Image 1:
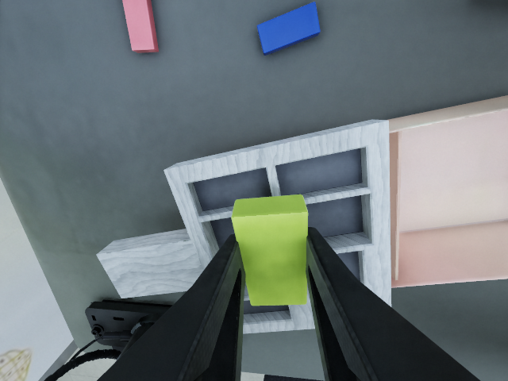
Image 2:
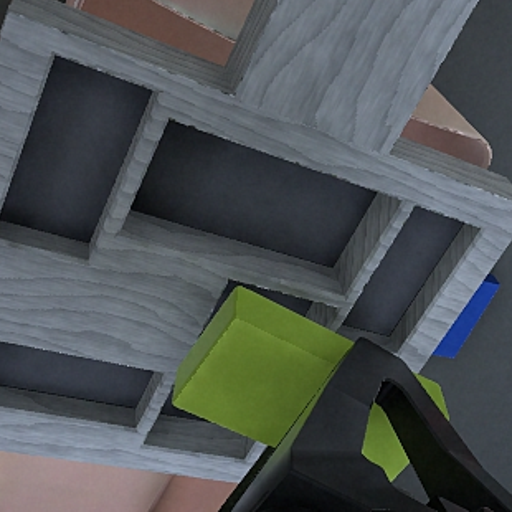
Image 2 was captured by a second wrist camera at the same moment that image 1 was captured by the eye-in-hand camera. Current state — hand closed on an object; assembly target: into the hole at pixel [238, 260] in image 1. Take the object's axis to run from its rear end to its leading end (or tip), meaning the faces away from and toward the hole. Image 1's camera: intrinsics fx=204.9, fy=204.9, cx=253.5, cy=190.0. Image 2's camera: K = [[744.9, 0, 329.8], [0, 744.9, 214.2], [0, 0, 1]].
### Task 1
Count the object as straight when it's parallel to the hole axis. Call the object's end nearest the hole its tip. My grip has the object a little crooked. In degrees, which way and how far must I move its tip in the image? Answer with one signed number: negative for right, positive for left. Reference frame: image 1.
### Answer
-3.6°

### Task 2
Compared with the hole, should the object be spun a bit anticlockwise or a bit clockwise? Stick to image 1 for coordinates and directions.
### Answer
anticlockwise

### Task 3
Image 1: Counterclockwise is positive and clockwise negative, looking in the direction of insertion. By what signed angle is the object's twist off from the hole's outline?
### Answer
-6.5°

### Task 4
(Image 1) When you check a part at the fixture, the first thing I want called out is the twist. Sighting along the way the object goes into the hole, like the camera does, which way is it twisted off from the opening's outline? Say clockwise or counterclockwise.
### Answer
clockwise

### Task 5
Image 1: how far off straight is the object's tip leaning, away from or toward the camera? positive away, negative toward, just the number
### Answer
-9.7°

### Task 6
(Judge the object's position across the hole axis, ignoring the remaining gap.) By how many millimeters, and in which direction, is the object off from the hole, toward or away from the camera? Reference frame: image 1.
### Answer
29 mm toward the camera

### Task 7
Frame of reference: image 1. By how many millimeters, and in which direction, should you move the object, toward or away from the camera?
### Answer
29 mm away from the camera

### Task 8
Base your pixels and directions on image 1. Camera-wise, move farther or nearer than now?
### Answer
Farther

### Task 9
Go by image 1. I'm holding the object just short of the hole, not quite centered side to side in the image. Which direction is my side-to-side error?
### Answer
Rightward.

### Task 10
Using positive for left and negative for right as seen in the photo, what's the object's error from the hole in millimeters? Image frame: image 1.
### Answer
-18 mm
